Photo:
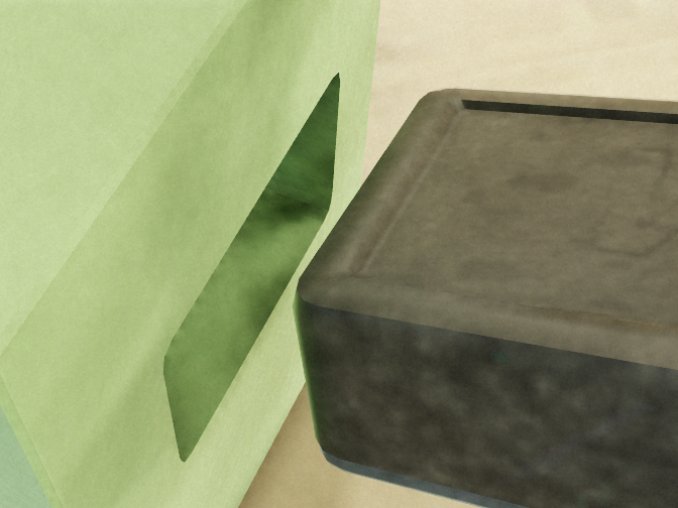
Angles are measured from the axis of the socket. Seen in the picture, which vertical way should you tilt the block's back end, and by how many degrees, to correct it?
Down, 10°

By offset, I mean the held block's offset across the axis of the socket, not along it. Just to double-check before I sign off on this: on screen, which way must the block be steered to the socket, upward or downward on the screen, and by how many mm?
Downward, 5.7 mm

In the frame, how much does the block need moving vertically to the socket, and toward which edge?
5.7 mm, toward the bottom edge

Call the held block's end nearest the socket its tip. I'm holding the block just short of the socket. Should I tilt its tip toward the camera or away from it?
Toward the camera.

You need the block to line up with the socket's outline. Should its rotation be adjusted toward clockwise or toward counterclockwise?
It should be adjusted toward counterclockwise.
